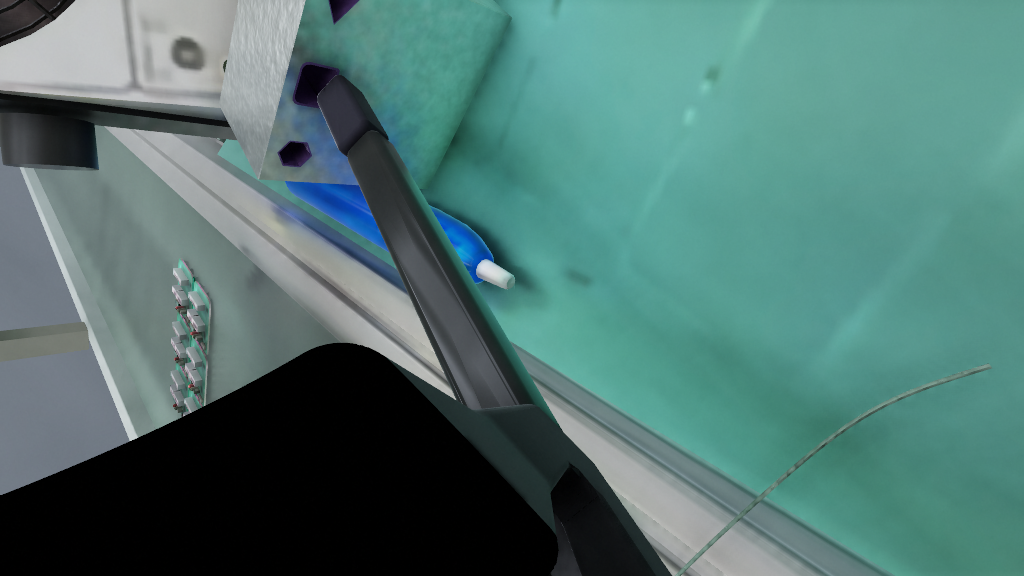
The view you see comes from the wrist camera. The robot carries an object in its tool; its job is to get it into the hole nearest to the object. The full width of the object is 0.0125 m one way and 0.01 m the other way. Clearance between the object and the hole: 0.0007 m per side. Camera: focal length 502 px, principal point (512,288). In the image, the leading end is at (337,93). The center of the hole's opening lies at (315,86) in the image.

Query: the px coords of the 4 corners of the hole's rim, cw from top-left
(304,62), (337,70), (326,107), (293,101)
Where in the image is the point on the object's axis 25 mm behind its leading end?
(354,127)
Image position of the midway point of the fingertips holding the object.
(520,468)
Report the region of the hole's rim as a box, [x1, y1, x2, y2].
[293, 62, 337, 107]
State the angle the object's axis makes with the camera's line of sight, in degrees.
24
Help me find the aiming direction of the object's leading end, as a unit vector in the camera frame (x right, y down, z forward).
[-0.43, -0.65, 0.63]
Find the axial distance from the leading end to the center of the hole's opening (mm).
4
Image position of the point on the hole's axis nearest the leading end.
(319,92)
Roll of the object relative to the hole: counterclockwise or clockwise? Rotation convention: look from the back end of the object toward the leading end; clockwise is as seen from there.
clockwise
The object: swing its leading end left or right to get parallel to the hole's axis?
left
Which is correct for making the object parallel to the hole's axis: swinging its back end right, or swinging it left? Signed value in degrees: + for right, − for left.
+4
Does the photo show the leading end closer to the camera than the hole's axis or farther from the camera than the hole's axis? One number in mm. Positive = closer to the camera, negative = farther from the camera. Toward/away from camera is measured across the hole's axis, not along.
-4
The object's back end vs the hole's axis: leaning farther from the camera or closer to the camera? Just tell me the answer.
closer
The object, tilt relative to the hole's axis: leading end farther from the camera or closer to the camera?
farther
